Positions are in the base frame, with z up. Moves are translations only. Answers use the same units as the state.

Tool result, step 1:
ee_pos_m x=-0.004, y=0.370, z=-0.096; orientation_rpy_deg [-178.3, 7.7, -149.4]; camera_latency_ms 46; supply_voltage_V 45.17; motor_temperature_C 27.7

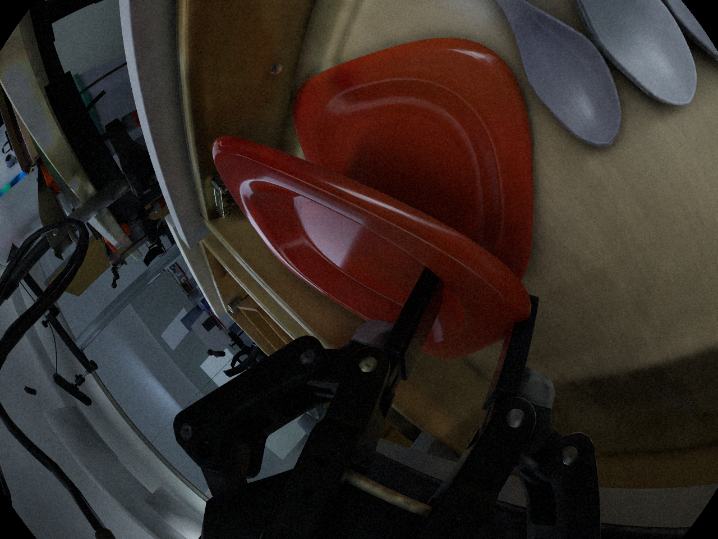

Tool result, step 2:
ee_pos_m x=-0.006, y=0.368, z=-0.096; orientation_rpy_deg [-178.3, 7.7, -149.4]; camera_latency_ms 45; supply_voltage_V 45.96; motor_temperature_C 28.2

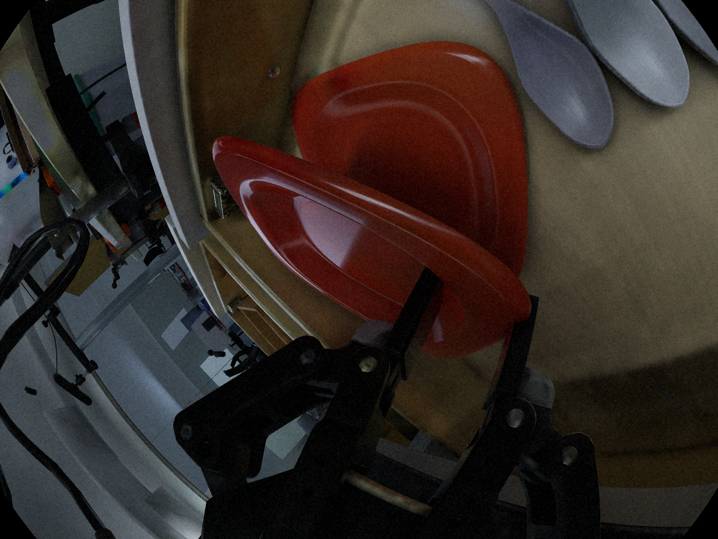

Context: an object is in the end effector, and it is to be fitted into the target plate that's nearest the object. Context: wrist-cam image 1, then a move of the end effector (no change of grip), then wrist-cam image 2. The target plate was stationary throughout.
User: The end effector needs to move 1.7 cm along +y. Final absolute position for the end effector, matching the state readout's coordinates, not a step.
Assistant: x=-0.006, y=0.385, z=-0.096
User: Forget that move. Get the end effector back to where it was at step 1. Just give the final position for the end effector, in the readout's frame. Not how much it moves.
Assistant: x=-0.004, y=0.370, z=-0.096
